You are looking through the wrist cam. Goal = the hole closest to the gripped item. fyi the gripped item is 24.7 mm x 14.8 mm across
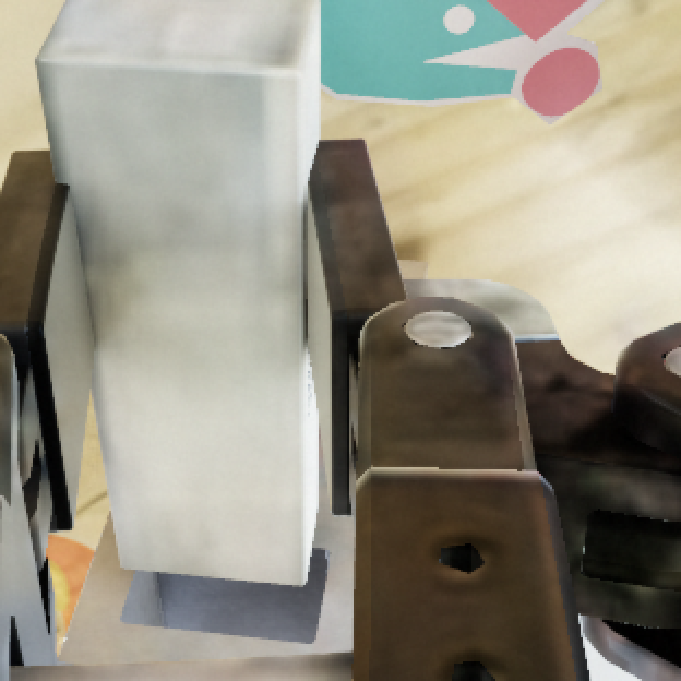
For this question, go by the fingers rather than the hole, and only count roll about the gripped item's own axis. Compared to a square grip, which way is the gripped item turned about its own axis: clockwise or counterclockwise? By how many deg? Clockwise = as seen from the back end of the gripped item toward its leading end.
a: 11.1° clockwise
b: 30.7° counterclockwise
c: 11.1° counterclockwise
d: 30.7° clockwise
a

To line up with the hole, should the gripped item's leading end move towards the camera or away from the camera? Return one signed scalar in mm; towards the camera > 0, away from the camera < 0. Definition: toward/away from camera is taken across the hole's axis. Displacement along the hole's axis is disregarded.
6.1

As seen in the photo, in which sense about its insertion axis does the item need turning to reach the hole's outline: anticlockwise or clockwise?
clockwise

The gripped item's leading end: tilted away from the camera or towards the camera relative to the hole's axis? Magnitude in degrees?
Away, 2.3°

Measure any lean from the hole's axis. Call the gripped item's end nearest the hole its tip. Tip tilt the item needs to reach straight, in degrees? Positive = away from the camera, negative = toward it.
-2.3°

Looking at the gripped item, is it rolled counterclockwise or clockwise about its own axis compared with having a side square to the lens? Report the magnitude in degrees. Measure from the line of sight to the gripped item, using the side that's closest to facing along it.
Clockwise, 13.1°

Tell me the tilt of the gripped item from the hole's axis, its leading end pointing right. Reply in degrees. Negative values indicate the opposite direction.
-0.9

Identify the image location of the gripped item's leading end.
(221, 535)

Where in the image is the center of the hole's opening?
(227, 585)

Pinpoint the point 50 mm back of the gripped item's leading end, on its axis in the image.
(198, 239)

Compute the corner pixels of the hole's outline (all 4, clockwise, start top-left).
(147, 531), (331, 549), (314, 644), (118, 622)

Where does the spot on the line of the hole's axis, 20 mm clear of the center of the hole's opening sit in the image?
(216, 480)

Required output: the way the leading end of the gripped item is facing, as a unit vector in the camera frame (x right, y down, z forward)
[0.01, 0.71, 0.71]

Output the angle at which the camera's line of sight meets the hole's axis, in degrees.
39.3°

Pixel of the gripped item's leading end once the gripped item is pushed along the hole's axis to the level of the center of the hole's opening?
(223, 550)
